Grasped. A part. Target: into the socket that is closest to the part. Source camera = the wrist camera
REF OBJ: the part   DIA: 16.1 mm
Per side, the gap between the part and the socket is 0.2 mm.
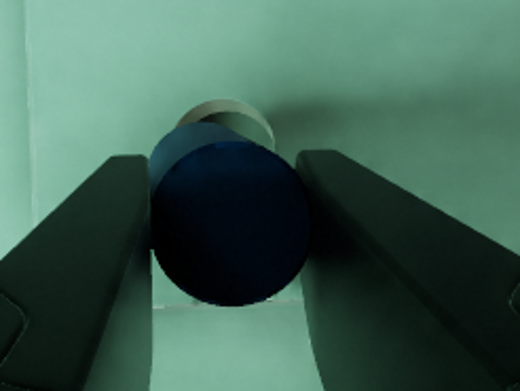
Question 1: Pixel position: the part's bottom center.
(201, 177)
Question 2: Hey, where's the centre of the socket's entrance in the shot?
(222, 152)
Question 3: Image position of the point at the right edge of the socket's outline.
(276, 151)
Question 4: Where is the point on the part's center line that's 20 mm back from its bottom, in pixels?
(211, 192)
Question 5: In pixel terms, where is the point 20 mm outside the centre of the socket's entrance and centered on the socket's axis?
(212, 138)
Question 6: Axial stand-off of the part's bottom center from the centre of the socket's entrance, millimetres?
Hard to tell when looking along the axis: roughly 3 to 21 mm. A side view would help.
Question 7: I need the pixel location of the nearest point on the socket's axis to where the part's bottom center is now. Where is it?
(215, 142)
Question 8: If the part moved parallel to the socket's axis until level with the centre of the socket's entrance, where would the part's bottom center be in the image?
(209, 183)
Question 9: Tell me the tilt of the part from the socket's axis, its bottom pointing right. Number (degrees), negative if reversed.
-8
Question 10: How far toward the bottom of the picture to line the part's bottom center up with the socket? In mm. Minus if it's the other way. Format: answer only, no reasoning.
-5.0
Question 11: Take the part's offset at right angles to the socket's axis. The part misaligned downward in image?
Yes
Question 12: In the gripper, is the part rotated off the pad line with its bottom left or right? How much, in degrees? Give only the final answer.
0°
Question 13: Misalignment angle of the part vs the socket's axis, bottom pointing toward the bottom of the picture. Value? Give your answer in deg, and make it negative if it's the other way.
-9
